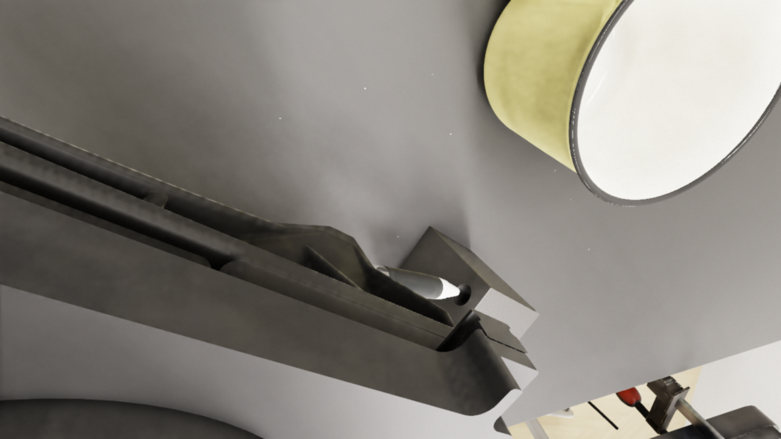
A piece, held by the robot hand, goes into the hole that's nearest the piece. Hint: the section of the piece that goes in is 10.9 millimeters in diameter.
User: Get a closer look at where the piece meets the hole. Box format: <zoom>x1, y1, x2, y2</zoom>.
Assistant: <zoom>400, 230, 500, 330</zoom>
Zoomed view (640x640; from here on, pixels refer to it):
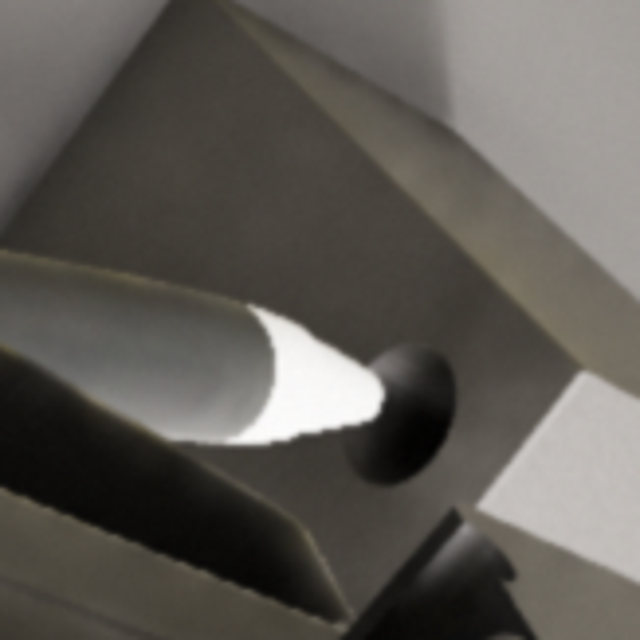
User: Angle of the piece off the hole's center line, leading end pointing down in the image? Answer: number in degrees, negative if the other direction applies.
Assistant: -10
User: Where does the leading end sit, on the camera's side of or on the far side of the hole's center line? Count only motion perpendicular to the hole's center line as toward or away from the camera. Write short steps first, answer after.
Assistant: Leading end at x=363, y=396, hole at x=398, y=414
Gap along the axis ≈ 6.5 mm
Pushed straight in, it lands at x=419, y=424
Its miss has a component of 23.7 px towards the camera
Scale that way ≈ 8.83 px/mm
Offset = 23.7 / 8.83 = 2.7 mm
So: Camera's side
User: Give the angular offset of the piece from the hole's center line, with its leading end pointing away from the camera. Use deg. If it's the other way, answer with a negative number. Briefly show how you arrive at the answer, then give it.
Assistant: If it were straight, the piece would be seen about 48° from end-on
It's seen about 35° from end-on
Its rear end leans 48 - 35 = 13° towards the camera, so its leading end points away from the camera
So: 13
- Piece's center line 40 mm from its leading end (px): x=20, y=335
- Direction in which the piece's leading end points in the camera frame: [0.69, 0.23, 0.68]
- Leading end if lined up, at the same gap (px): x=342, y=386
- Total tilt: 17°
